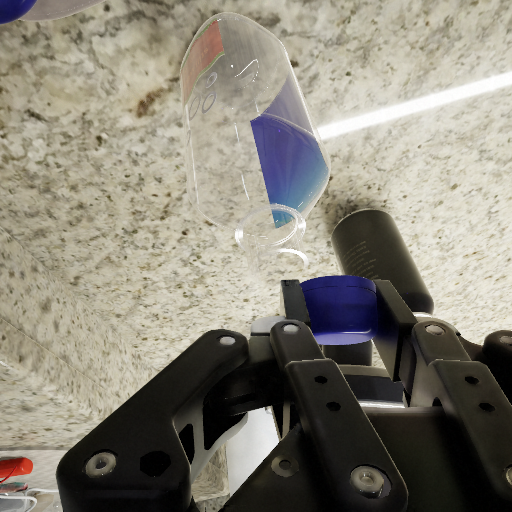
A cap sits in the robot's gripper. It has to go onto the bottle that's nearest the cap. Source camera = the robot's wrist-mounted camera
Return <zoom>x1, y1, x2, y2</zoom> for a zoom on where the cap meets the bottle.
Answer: <zoom>190, 150, 440, 400</zoom>
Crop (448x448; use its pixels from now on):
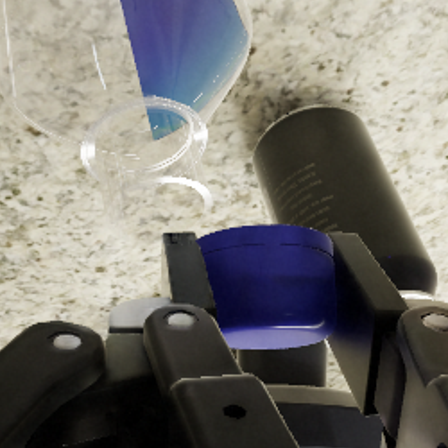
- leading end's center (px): [259, 246]
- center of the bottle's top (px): [159, 212]
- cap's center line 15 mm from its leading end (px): [264, 315]
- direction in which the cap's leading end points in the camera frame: [0.01, -0.93, 0.37]
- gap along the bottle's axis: 17.6 mm
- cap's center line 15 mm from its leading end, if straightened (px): [279, 306]
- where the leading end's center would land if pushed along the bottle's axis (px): [239, 183]
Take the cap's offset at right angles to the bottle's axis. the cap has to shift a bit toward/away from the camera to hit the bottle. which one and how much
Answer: away, 2.6 mm
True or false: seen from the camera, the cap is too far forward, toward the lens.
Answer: True
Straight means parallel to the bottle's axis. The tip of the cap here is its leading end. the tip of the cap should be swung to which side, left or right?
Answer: left
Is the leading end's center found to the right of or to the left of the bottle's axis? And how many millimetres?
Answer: right, 19.5 mm
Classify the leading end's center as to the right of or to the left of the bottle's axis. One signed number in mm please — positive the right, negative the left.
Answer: 19.5
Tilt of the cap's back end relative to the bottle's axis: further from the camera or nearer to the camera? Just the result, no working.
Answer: further
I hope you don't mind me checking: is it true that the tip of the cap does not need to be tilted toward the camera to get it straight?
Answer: Yes
